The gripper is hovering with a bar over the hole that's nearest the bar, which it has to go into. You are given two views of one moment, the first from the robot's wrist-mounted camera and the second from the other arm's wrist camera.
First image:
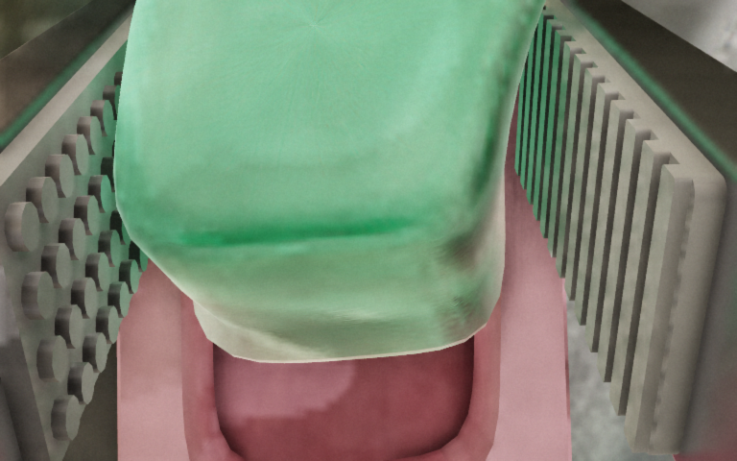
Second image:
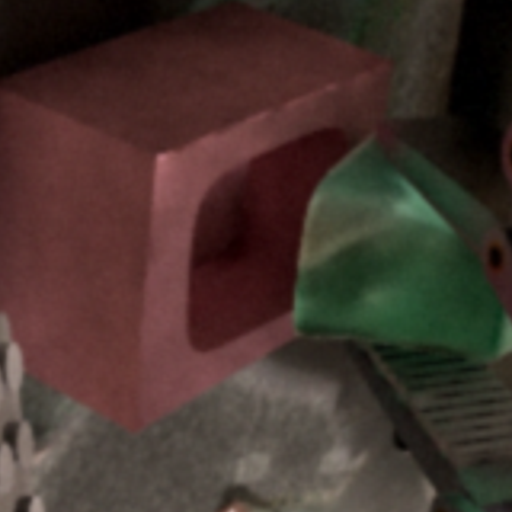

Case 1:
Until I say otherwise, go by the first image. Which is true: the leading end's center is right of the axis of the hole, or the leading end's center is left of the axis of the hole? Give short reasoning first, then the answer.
Leading end at [349, 182], hole at [343, 319]
Gap along the axis ≈ 6.4 mm
Pushed straight in, it lands at [350, 187]
Its miss has a component of 6.8 px right
Scale that way ≈ 7.25 px/mm
Offset = 6.8 / 7.25 = 0.9 mm
Answer: Right

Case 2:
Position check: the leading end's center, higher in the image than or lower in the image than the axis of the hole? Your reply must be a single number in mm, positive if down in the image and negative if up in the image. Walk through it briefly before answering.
Leading end at [349, 182], hole at [343, 319]
Gap along the axis ≈ 6.4 mm
Pushed straight in, it lands at [350, 187]
Its miss has a component of 131.7 px up in the image
Scale that way ≈ 7.26 px/mm
Offset = 131.7 / 7.26 = 18.1 mm
Answer: -18.1

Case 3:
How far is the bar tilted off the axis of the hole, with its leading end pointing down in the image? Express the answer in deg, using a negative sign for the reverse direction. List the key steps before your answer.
Leading end at [349, 182]
30 mm back along its center line: [345, 83]
If it were straight, that would be at [348, 149]
The difference has a component of 67.6 px up in the image
At about 10.17 px/mm, that's 67.6 / 10.17 = 6.6 mm
Its tail end leans asin(6.6 / 30) = 13° that way, so its leading end points down in the image
Answer: 13

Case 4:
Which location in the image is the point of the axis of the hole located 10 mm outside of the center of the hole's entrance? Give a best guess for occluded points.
[342, 323]

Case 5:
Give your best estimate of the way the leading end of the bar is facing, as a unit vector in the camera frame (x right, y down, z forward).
[-0.01, 0.27, 0.96]

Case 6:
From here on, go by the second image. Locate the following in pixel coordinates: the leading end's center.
[343, 230]

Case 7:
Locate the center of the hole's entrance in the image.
[268, 240]

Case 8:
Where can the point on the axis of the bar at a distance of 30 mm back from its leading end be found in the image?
[473, 272]

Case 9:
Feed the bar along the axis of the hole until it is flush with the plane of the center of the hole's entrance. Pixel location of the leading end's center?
[320, 219]
